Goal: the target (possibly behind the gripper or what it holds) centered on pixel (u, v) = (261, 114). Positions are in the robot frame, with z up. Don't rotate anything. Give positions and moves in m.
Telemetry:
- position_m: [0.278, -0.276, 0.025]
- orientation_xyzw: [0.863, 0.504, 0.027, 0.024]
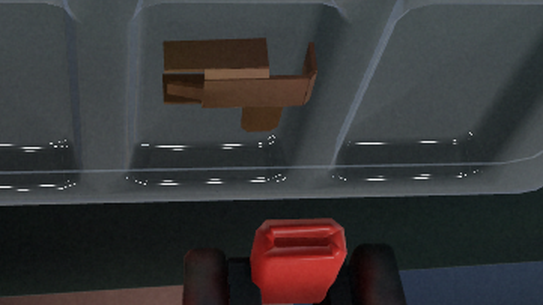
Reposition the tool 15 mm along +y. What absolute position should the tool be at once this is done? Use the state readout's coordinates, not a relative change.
[0.278, -0.261, 0.025]

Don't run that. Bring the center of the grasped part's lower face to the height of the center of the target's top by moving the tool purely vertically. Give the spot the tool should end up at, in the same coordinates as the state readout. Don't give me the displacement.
[0.278, -0.276, 0.007]

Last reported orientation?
[0.863, 0.504, 0.027, 0.024]
